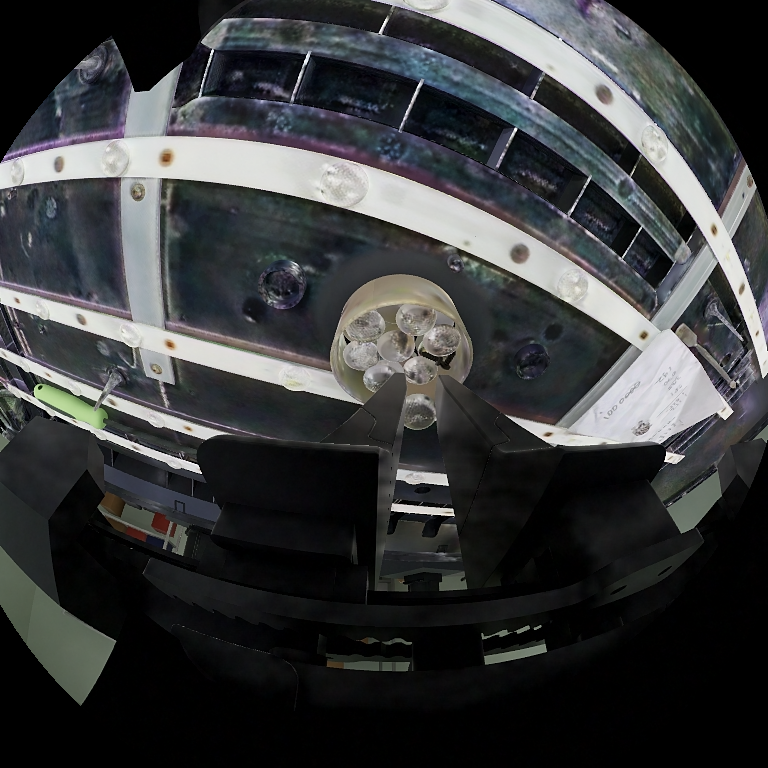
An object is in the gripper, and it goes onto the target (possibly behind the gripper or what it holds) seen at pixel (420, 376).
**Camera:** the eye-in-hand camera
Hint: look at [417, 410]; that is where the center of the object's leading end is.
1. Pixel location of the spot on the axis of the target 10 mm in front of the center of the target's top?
[423, 392]
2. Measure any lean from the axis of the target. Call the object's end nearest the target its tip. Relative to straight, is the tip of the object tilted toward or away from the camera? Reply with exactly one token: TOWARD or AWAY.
AWAY
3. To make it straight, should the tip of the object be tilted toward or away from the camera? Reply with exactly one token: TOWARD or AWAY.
TOWARD
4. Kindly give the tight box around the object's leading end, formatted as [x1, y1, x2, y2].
[397, 393, 437, 427]
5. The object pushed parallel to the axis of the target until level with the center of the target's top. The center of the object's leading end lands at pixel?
[414, 377]
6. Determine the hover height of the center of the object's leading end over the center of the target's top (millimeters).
19 mm
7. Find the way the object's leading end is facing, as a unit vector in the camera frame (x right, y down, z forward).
[0.04, -0.42, 0.91]
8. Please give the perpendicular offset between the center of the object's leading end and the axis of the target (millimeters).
3 mm
